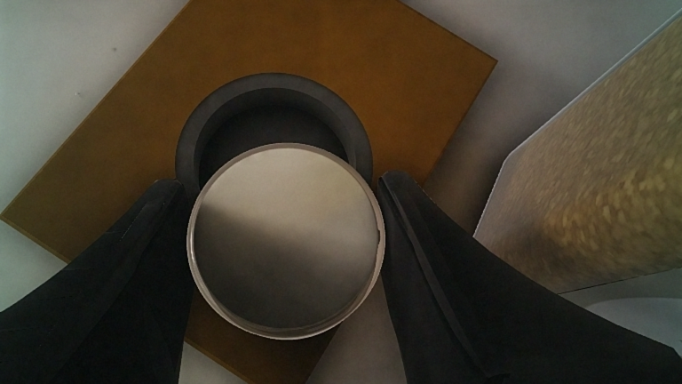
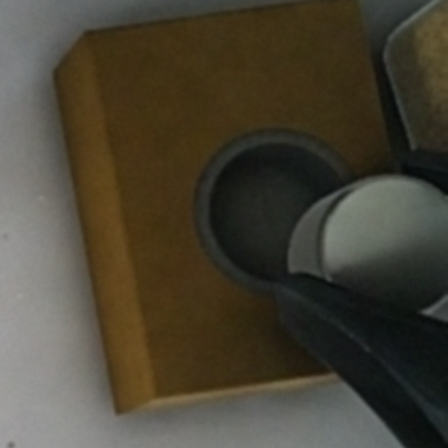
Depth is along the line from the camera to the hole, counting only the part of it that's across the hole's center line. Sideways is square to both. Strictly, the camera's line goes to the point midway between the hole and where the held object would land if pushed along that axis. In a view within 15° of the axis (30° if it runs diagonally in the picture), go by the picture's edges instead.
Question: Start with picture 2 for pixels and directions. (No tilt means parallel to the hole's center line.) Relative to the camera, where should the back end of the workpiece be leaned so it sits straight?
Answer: Away from the camera

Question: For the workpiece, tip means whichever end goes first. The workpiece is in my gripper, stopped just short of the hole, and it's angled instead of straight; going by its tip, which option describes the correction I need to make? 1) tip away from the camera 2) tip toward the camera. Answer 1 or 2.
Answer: 2

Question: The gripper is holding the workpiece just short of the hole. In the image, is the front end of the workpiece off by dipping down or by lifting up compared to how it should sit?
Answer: up

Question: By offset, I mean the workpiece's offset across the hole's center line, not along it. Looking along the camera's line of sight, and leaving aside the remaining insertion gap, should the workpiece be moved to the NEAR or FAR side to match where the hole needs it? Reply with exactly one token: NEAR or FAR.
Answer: NEAR

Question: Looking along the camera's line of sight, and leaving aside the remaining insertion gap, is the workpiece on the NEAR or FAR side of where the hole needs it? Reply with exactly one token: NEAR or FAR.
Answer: FAR

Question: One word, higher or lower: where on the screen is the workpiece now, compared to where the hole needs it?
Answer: lower

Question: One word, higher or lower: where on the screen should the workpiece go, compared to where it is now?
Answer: higher

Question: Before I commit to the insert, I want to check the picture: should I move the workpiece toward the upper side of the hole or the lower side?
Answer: Move it toward the upper side in the picture.
